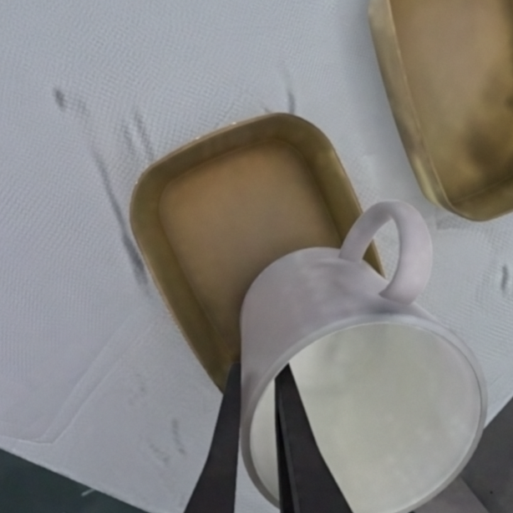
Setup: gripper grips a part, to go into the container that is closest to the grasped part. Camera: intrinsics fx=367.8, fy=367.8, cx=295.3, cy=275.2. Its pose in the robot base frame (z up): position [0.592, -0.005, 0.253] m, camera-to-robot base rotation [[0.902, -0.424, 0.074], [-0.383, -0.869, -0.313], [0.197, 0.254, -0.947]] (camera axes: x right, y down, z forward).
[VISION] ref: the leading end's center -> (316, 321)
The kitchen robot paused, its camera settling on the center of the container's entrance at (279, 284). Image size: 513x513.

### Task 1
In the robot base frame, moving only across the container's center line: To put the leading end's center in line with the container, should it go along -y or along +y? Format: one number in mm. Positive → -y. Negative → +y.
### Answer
-26.3
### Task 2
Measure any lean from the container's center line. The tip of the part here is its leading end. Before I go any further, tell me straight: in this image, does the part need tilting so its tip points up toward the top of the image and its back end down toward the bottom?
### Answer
No
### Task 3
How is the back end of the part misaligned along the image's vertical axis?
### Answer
Tilted down
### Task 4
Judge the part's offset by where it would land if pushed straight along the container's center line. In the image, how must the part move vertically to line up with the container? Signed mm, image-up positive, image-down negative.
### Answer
+20.2 mm
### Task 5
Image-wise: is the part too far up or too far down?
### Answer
Too far down
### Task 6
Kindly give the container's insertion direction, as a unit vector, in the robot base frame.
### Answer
[0.00, 0.00, -1.00]
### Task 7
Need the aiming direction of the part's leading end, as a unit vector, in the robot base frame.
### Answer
[0.06, 0.02, -1.00]
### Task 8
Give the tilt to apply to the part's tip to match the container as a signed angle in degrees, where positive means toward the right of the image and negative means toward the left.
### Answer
-3°
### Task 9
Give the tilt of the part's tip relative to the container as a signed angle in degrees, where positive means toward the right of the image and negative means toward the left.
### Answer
+3°
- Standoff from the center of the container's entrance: 9.5 mm
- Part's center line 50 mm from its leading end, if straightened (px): (345, 363)
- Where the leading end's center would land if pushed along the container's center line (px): (312, 315)
